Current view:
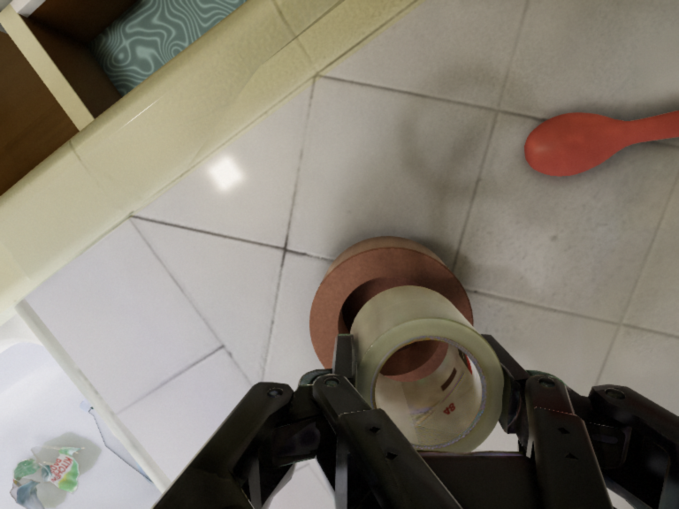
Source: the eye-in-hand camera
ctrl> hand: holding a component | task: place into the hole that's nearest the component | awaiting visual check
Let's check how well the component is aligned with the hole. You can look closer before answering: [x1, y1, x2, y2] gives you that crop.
[280, 210, 550, 480]
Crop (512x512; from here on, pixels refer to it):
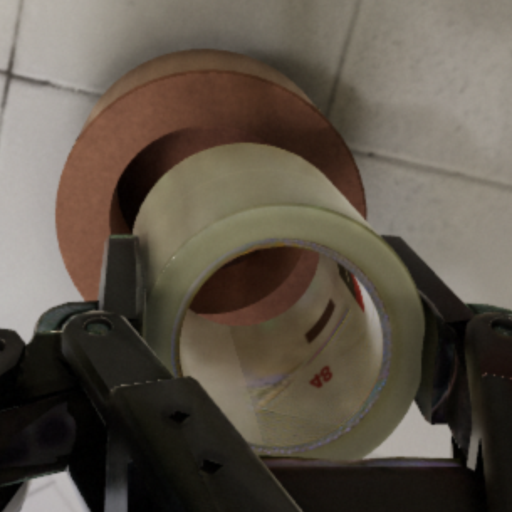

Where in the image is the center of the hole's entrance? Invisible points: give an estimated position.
(208, 222)

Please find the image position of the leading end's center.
(241, 251)

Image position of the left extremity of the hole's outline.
(110, 237)

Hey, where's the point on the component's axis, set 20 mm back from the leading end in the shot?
(255, 285)

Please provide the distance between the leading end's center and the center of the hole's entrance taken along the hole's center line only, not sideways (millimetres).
24.2

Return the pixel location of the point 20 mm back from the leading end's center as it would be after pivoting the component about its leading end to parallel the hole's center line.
(250, 288)

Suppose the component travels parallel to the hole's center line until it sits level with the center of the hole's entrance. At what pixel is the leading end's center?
(233, 216)

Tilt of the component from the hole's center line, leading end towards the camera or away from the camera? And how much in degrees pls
2° away

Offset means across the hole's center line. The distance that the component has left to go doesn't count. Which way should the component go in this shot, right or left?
It should go left.

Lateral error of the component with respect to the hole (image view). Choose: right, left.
Right

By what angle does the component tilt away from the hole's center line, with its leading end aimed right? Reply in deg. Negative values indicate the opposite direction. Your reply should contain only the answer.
-4

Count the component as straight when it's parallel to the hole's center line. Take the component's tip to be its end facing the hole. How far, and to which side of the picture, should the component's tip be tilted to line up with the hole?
4° to the right
